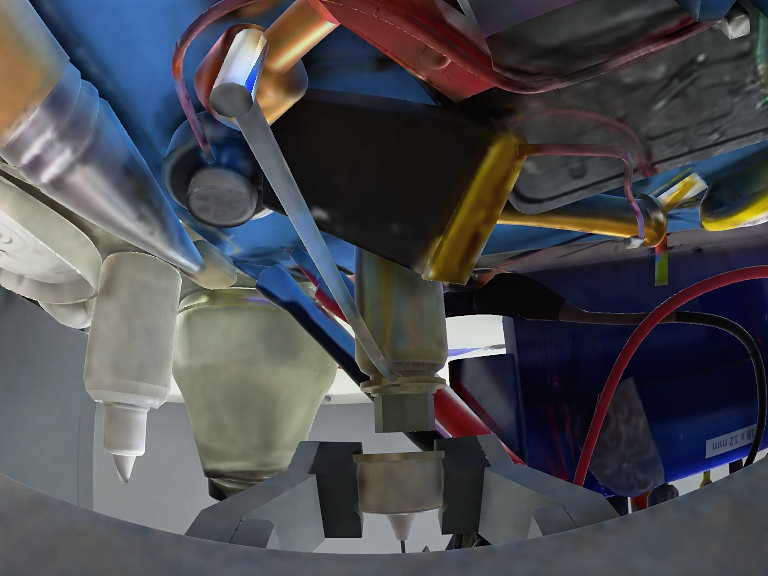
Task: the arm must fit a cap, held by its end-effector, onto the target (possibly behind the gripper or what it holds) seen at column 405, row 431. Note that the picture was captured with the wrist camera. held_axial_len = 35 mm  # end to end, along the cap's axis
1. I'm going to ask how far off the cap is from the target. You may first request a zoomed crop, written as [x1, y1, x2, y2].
[310, 396, 490, 576]
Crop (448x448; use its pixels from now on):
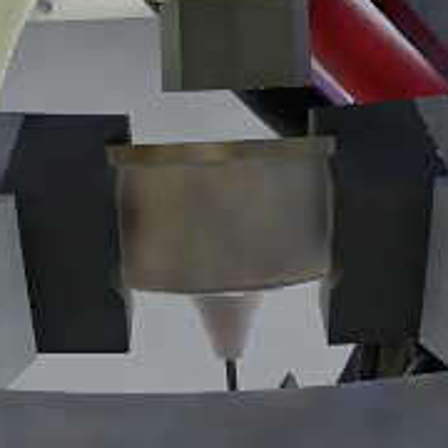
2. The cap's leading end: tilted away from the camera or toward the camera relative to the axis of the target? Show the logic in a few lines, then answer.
If it were straight, the cap would be seen about 93° from end-on
It's seen about 89° from end-on
Its rear end leans 93 - 89 = 4° toward the camera, so its leading end points away from the camera
Answer: Away
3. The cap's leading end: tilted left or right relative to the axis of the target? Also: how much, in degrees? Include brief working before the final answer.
Leading end at (220, 143)
20 mm back along its center line: (229, 365)
If it were straight, that would be at (228, 361)
The difference has a component of 1.1 px right
At about 11.75 px/mm, that's 1.1 / 11.75 = 0.1 mm
Its rear end leans asin(0.1 / 20) = 0° that way
Answer: 0 degrees
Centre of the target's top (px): (237, 89)
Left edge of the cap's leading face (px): (107, 147)
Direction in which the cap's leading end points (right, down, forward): [-0.04, -0.90, 0.44]
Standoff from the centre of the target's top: 4.8 mm
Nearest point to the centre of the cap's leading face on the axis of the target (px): (239, 140)
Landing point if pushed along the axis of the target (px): (218, 90)
